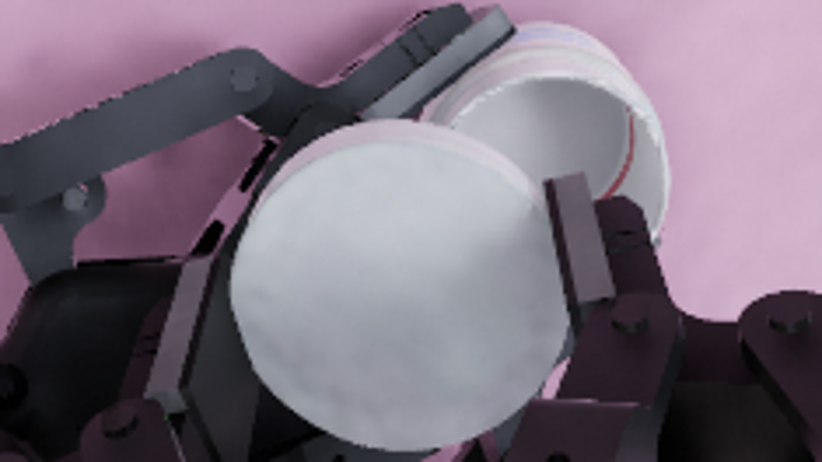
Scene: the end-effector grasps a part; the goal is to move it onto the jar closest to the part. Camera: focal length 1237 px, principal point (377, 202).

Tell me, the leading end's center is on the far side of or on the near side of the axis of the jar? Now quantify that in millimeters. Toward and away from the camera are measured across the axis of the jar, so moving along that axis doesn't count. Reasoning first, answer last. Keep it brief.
Leading end at (401, 271), jar at (546, 190)
Gap along the axis ≈ 26.6 mm
Pushed straight on, it lands at (404, 223)
Its miss has a component of 15.6 px to the far side
Scale that way ≈ 5.07 px/mm
Offset = 15.6 / 5.07 = 3.1 mm
=> Far side, 3.1 mm

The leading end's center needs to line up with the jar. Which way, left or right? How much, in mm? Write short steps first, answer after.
Leading end at (401, 271), jar at (546, 190)
Gap along the axis ≈ 26.6 mm
Pushed straight on, it lands at (404, 223)
Its miss has a component of 144.2 px left
Scale that way ≈ 5.32 px/mm
Offset = 144.2 / 5.32 = 27.1 mm
=> Right, 27.1 mm

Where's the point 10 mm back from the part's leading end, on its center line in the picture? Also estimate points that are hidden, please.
(397, 296)

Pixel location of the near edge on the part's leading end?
(378, 117)

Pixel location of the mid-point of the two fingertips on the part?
(397, 274)

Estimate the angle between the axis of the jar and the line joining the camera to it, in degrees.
17°

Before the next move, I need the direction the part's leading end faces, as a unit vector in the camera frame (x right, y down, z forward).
[0.09, -0.35, 0.93]

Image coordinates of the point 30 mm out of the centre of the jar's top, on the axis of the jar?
(562, 242)

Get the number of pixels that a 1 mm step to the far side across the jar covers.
5.1

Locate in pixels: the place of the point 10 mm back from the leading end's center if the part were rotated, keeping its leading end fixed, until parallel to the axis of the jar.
(400, 293)
